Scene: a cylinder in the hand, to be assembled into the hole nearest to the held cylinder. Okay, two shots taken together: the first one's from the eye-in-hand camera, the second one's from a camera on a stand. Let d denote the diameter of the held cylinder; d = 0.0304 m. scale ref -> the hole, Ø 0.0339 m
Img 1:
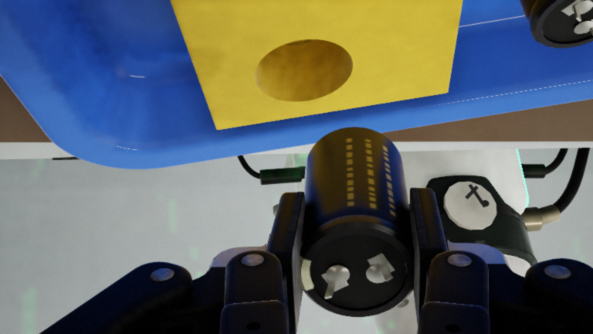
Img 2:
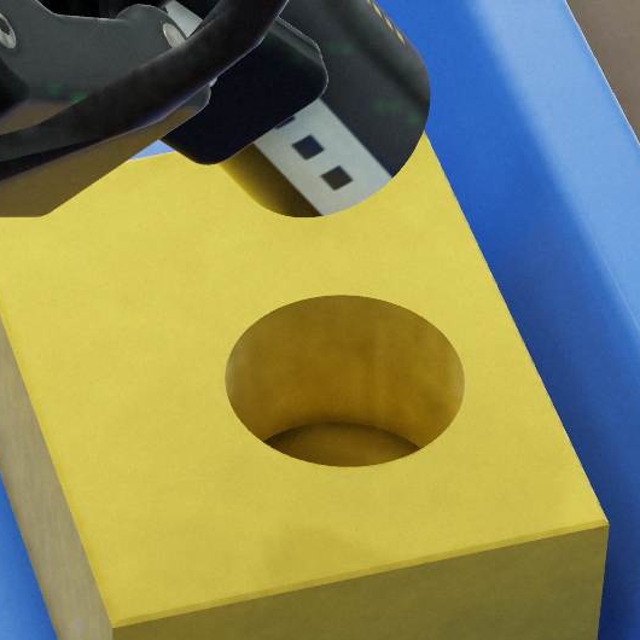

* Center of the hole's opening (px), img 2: x=344, y=379
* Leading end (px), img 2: x=331, y=121
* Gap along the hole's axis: 40 mm

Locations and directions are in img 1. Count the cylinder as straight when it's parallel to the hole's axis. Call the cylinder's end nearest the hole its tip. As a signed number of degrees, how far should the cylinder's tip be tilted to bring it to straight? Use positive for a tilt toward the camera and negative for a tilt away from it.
+30.8°

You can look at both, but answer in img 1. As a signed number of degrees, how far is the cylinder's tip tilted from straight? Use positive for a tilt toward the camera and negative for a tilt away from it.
-30.8°
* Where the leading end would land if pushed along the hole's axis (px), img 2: x=323, y=329
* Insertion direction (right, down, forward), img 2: [0.02, 0.69, 0.72]
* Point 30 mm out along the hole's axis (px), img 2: x=351, y=227
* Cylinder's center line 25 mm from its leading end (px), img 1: x=355, y=213
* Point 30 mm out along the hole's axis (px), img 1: x=316, y=146
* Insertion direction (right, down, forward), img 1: [-0.13, -0.86, 0.50]
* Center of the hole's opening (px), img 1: x=304, y=72
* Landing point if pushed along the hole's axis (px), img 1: x=333, y=67

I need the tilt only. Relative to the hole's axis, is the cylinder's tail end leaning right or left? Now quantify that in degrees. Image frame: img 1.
5.3° left

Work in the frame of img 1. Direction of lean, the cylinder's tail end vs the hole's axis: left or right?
Left
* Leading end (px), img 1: x=353, y=168

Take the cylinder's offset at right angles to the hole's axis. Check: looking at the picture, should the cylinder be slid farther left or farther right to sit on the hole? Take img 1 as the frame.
Farther left

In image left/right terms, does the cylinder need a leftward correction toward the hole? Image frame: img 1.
Yes
